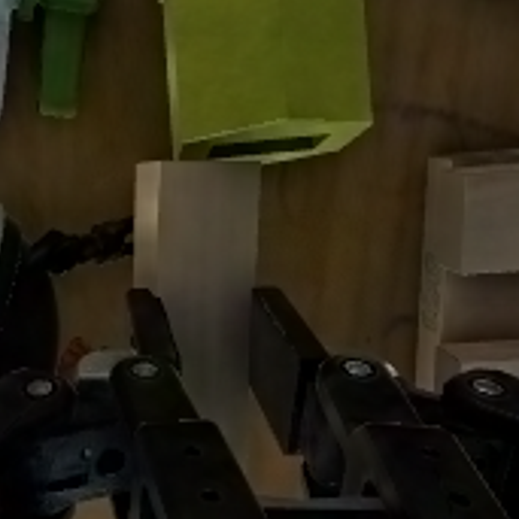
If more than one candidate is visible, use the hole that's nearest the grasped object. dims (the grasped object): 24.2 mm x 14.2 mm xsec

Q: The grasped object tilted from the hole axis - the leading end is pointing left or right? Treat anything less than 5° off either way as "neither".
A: right
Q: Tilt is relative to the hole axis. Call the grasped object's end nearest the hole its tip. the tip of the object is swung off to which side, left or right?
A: right
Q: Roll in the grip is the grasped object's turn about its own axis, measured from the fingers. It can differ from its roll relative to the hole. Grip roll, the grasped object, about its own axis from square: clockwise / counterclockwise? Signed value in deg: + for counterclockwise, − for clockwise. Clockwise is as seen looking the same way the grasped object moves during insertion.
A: -15
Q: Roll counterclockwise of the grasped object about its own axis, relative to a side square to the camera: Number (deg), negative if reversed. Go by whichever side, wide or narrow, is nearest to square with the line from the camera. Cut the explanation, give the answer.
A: -26
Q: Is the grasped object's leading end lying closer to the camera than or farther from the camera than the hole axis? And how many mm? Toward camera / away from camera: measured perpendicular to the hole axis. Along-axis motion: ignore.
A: Can't tell exactly from this view: somewhere between 9.0 mm closer and 5.0 mm farther. A closer look or another angle would help.
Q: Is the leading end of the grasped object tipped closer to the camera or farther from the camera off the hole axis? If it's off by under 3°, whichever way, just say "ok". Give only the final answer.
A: closer
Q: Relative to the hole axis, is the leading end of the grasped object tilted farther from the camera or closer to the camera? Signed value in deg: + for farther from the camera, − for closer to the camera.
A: -9
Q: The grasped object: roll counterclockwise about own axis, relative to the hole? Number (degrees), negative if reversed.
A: -20
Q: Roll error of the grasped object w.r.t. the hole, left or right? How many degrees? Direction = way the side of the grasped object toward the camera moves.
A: right, 20°
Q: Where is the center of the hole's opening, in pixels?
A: [264, 147]
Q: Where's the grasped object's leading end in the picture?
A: [196, 162]
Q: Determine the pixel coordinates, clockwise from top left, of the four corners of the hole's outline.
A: [213, 145], [331, 133], [313, 149], [205, 159]
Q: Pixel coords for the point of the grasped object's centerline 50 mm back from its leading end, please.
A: [189, 375]
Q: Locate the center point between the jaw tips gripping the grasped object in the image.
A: [199, 324]
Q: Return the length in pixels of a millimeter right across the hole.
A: 4.6
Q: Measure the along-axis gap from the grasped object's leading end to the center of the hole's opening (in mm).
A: 2.7 mm
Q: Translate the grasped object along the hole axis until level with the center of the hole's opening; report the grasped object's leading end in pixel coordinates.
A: [196, 150]
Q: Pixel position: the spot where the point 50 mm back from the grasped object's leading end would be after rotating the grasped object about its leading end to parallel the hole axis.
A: [212, 381]
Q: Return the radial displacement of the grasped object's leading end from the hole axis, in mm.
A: 16.2 mm
